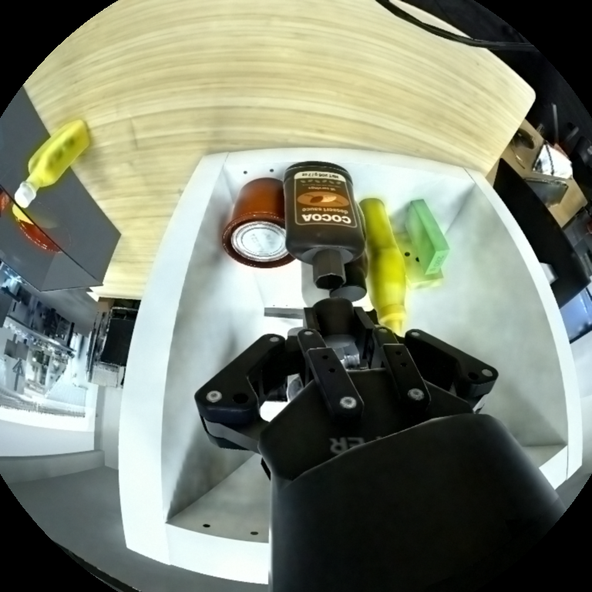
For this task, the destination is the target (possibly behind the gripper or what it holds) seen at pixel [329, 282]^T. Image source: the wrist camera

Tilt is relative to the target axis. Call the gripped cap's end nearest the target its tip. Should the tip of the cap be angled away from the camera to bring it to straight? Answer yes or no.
no

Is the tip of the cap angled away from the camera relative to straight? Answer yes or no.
yes
